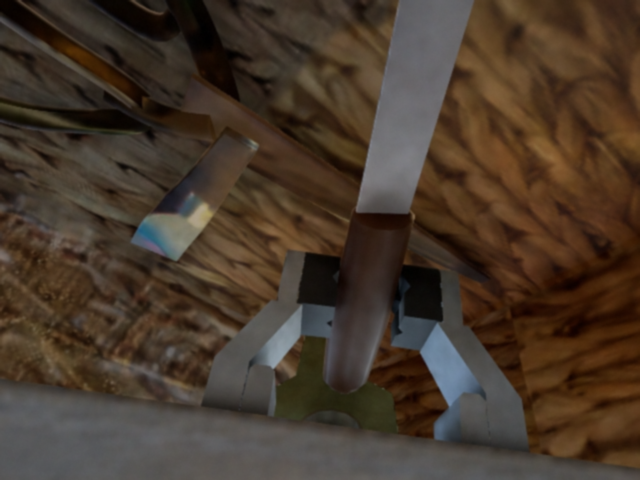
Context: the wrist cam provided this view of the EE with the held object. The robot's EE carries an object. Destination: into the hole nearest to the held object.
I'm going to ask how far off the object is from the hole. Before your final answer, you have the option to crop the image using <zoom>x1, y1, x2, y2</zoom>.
<zoom>200, 240, 440, 480</zoom>
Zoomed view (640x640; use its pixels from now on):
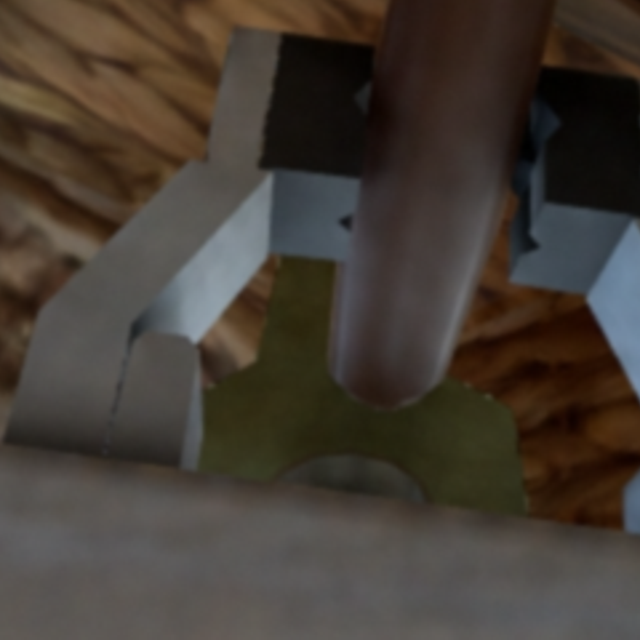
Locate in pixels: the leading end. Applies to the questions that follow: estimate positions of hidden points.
(385, 376)
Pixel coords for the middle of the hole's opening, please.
(348, 509)
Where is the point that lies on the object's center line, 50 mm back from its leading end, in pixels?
(435, 168)
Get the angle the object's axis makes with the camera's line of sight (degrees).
26.5°
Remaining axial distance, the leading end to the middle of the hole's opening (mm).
16.5 mm
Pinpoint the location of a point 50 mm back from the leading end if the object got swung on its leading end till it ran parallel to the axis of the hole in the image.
(438, 166)
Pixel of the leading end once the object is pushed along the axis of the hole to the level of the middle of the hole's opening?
(372, 427)
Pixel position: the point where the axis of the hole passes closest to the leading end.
(359, 461)
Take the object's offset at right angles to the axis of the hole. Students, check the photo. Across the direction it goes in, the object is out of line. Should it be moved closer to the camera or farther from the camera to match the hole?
Closer
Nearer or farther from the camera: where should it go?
nearer
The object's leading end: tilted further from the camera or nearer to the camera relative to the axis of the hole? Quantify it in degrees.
Further, 0.5°
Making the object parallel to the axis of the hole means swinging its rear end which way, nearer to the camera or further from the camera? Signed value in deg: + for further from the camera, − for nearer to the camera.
+0.5
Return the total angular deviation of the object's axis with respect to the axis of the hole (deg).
0.6°
